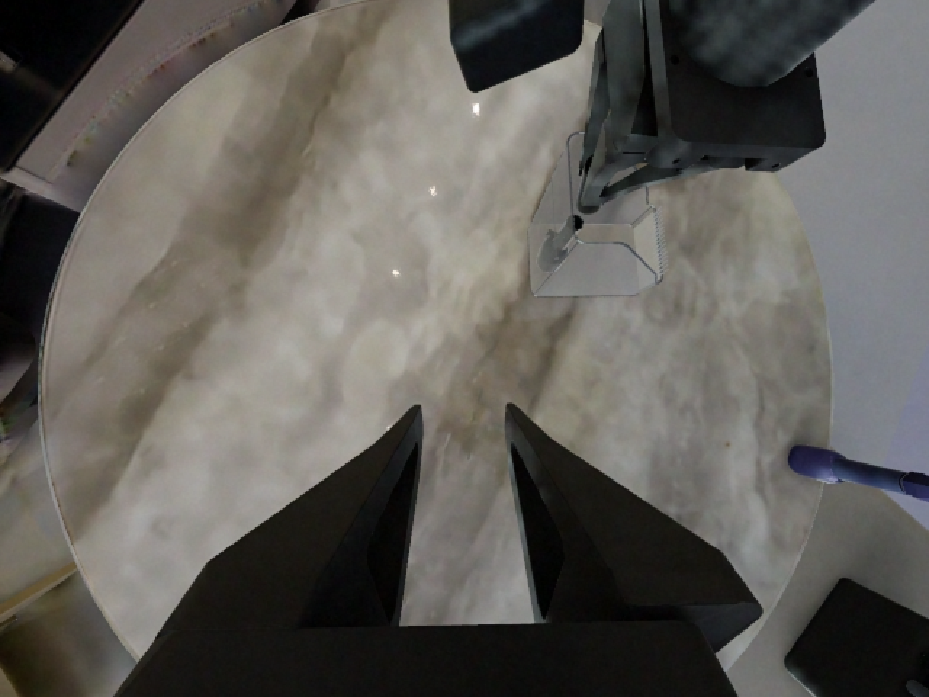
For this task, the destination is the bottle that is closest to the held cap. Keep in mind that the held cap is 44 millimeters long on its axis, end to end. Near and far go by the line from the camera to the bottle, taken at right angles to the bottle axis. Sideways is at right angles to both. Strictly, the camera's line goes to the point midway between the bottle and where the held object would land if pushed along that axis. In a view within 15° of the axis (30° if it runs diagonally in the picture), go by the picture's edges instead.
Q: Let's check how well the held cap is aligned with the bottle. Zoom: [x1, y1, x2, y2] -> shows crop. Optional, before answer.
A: [500, 130, 650, 280]
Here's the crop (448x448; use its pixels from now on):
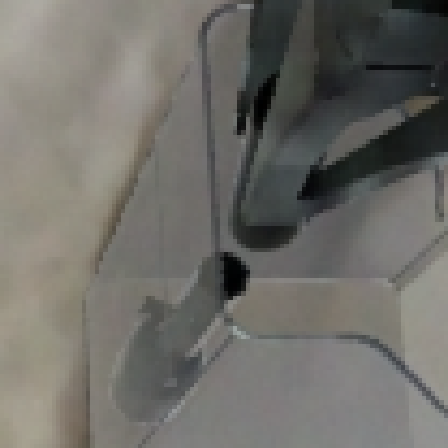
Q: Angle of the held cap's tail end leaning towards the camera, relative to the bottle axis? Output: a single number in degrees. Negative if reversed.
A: 14
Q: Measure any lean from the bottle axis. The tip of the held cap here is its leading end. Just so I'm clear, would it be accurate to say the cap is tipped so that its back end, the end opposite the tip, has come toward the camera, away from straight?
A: Yes
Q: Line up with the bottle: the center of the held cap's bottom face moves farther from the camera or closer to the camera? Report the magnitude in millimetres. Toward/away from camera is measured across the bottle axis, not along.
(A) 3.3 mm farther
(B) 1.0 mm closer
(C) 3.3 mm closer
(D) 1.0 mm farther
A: C
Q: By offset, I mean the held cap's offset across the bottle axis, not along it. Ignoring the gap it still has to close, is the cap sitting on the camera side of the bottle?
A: No
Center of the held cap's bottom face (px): [267, 214]
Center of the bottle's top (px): [223, 275]
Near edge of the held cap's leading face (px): [245, 249]
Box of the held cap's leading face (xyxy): [227, 176, 309, 252]
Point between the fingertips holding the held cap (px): [262, 176]
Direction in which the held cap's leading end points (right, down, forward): [0.29, 0.04, 0.95]
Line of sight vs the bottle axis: 37 degrees
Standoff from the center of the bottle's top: 24.6 mm
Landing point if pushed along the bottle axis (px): [230, 267]
